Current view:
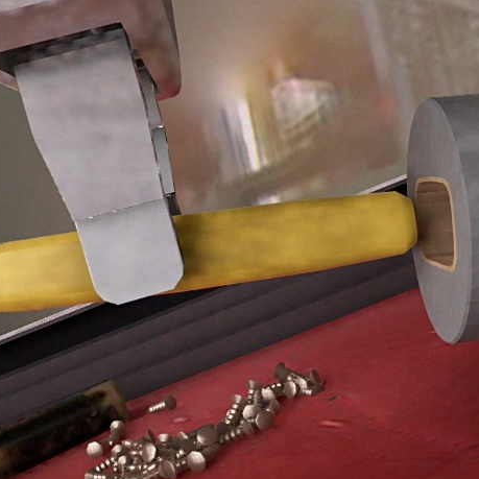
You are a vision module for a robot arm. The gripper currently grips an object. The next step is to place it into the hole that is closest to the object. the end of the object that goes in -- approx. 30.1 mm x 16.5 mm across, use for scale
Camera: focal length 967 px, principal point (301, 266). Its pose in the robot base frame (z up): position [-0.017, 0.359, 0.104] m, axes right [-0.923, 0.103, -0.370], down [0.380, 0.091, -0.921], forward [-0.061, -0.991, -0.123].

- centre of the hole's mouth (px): (434, 222)
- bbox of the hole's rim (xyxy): [416, 181, 454, 266]
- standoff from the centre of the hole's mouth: 3 mm
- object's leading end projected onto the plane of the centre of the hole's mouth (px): (421, 221)
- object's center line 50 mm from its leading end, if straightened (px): (191, 244)
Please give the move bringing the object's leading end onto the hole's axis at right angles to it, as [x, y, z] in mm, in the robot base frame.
[-0.1, 12.9, 0.5]
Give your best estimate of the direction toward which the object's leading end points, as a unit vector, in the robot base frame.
[-0.97, 0.01, -0.24]
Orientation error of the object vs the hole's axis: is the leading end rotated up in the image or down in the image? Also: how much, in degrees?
up, 3°
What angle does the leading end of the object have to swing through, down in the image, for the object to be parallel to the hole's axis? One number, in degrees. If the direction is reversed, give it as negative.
+3
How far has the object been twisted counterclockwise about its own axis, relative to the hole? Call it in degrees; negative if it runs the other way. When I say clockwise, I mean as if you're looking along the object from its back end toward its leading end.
+7
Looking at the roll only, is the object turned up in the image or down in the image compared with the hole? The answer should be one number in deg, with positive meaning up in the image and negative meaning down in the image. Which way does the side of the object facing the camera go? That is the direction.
+7
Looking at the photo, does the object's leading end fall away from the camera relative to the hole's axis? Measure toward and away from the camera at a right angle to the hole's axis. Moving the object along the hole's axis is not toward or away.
yes
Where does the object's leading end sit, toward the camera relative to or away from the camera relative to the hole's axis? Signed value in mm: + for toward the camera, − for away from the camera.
-13
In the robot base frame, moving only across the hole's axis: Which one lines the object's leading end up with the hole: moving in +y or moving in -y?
+y
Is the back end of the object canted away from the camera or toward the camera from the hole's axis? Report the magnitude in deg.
away, 1°
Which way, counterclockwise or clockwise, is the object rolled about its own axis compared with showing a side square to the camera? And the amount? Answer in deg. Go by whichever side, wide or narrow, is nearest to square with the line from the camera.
counterclockwise, 2°
